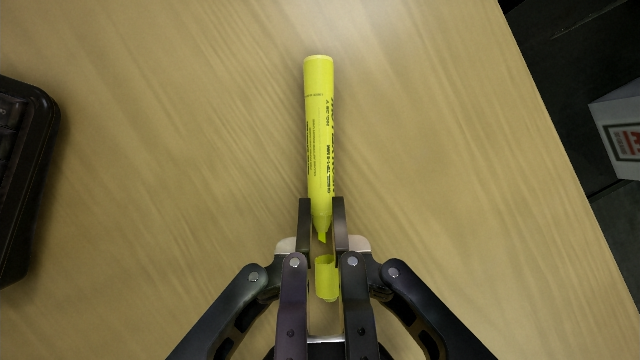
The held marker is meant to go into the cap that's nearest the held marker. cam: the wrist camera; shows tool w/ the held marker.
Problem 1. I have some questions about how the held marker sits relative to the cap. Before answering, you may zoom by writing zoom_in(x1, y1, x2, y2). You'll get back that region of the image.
zoom_in(270, 180, 370, 280)
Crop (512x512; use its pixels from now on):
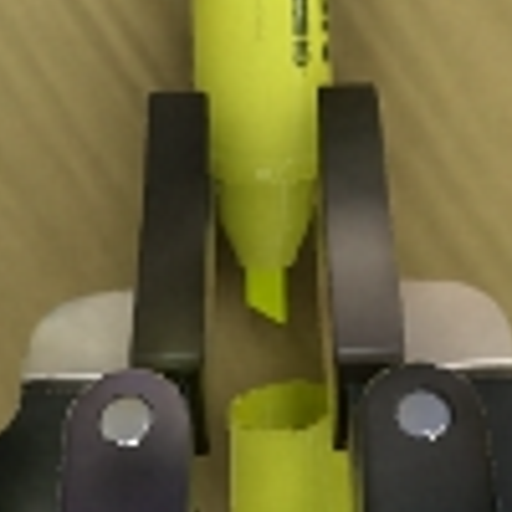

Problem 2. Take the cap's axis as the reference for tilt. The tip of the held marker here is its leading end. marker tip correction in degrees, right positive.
6

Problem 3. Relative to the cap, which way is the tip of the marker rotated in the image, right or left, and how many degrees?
Left, 6 degrees

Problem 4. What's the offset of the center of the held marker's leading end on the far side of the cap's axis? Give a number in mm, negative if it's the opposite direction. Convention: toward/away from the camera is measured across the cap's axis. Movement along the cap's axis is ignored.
-1.7

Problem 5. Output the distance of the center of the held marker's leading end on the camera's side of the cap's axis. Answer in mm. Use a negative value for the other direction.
1.7
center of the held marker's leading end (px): (275, 320)
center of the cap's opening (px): (284, 406)
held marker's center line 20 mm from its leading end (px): (271, 166)
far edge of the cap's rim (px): (281, 384)
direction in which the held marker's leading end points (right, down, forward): [0.02, 0.99, 0.12]
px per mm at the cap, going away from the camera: 3.4
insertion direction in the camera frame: [0.12, 0.99, 0.12]
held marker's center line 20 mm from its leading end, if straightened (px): (255, 167)
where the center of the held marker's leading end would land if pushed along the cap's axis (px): (286, 411)
